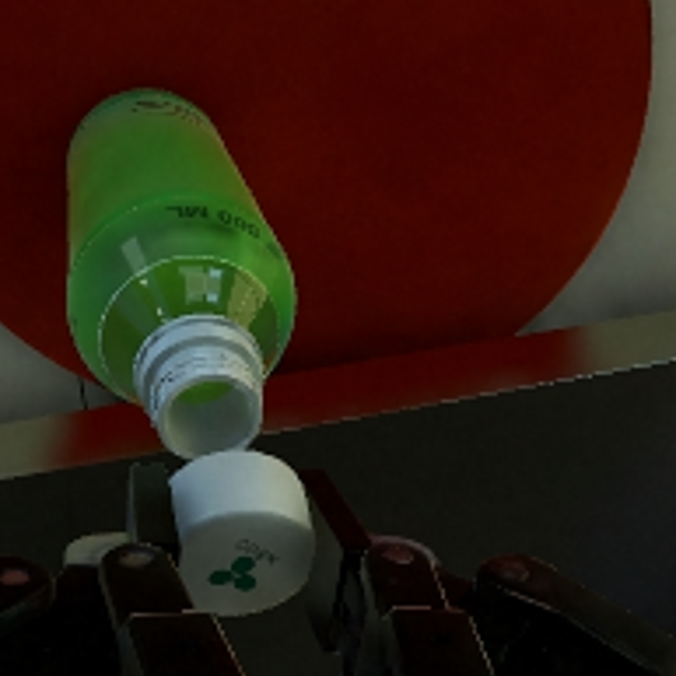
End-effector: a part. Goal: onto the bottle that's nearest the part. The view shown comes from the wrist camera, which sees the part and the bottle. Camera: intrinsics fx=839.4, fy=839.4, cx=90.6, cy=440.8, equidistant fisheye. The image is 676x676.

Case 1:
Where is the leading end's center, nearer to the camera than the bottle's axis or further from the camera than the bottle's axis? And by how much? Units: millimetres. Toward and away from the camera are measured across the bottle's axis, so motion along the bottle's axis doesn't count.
0.0 mm
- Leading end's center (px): (230, 504)
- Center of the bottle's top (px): (209, 420)
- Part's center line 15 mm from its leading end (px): (239, 558)
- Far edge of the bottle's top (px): (219, 461)
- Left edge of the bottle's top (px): (156, 432)
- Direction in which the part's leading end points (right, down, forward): [0.01, -0.62, 0.78]
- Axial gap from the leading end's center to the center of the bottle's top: 30.0 mm
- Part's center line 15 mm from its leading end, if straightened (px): (242, 556)
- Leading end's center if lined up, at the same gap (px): (229, 504)
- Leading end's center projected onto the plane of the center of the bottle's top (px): (211, 419)
